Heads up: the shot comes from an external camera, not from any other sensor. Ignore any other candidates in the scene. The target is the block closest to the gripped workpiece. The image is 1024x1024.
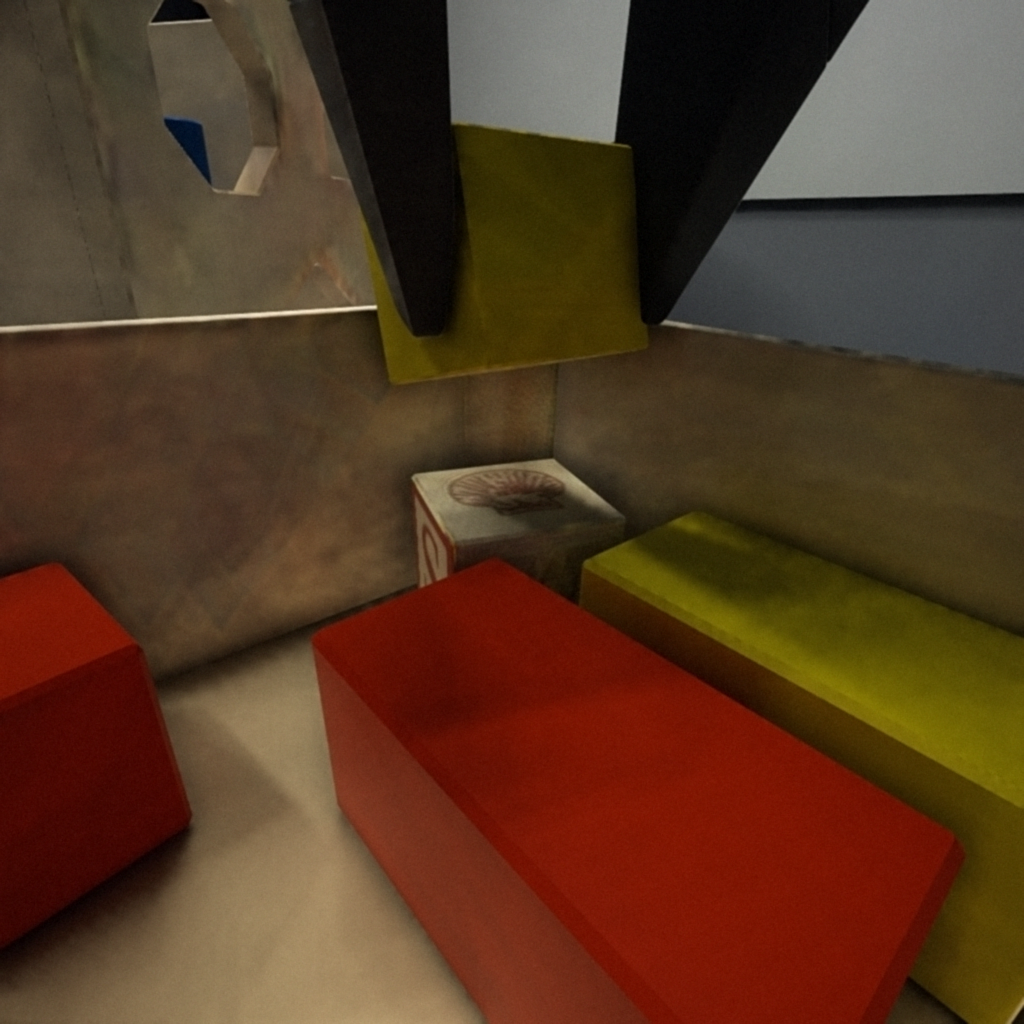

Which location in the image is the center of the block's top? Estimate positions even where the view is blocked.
x=511, y=493

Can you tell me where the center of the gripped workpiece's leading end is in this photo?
x=514, y=367

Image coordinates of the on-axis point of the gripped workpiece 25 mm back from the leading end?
x=491, y=191

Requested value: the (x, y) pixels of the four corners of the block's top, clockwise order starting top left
x=409, y=473, x=554, y=456, x=629, y=516, x=451, y=544

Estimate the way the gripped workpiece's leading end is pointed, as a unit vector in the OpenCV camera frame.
[0.14, 0.97, 0.22]

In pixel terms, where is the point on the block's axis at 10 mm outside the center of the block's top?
x=512, y=438

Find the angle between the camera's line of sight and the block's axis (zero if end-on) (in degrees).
66.5 deg

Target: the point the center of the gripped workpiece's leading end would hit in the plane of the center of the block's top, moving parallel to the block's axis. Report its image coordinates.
x=511, y=500

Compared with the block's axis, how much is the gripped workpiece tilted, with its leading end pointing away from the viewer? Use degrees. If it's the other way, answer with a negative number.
-12.5

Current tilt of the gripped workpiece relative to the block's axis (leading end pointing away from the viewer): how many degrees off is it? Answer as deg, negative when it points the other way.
-12.5

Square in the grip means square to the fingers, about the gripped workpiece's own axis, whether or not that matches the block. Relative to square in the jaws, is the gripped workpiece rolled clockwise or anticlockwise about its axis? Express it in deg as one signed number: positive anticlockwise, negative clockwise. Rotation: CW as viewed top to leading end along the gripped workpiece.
13.7

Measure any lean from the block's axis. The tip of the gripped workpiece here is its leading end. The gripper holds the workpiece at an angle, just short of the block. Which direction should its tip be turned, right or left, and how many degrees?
Left, 9.2 degrees

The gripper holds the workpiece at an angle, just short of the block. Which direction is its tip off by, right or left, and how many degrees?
Right, 9.2 degrees

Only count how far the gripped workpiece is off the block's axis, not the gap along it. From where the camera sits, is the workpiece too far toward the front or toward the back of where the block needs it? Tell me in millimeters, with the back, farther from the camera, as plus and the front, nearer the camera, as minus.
-3 mm

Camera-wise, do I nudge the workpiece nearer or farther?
farther

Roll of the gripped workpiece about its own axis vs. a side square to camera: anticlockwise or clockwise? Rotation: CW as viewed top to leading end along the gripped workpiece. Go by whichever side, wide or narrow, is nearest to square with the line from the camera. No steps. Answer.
Anticlockwise

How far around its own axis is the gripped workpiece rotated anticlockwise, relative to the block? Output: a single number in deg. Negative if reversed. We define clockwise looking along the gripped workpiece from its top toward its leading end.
15.6
